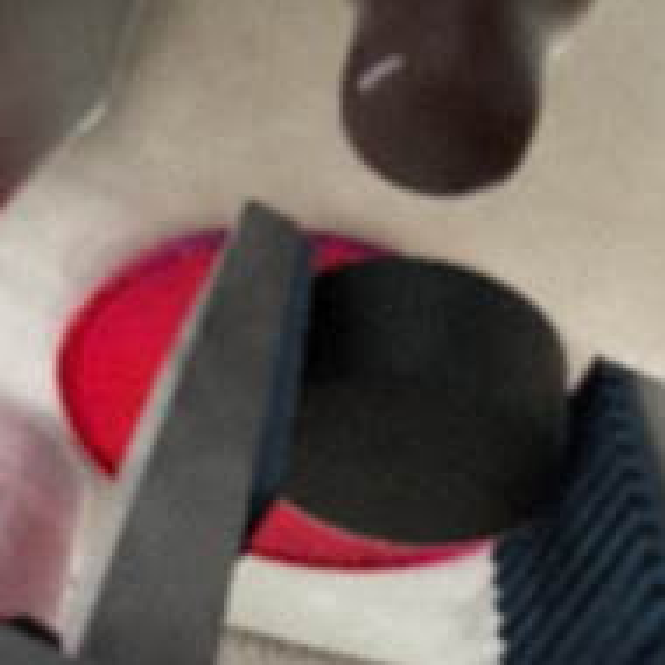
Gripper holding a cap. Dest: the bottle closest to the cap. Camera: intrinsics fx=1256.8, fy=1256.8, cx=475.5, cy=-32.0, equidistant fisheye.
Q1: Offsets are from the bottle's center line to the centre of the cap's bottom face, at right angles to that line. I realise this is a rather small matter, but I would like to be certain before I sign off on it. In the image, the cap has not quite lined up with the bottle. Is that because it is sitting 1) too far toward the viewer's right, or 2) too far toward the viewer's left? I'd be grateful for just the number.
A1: 1
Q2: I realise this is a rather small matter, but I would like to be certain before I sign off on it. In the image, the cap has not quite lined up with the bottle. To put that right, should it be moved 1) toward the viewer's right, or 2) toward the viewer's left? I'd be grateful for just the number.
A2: 2
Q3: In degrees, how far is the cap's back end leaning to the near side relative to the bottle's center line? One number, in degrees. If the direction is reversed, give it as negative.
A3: -1.6
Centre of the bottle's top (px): [433, 140]
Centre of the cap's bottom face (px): [419, 355]
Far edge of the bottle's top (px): [422, 201]
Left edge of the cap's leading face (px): [271, 326]
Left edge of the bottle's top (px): [350, 124]
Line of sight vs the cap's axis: 50.9 degrees
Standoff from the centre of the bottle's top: 36.8 mm
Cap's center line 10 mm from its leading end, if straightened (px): [406, 429]
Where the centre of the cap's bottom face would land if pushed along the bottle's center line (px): [457, 139]
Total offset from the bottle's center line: 3.1 mm
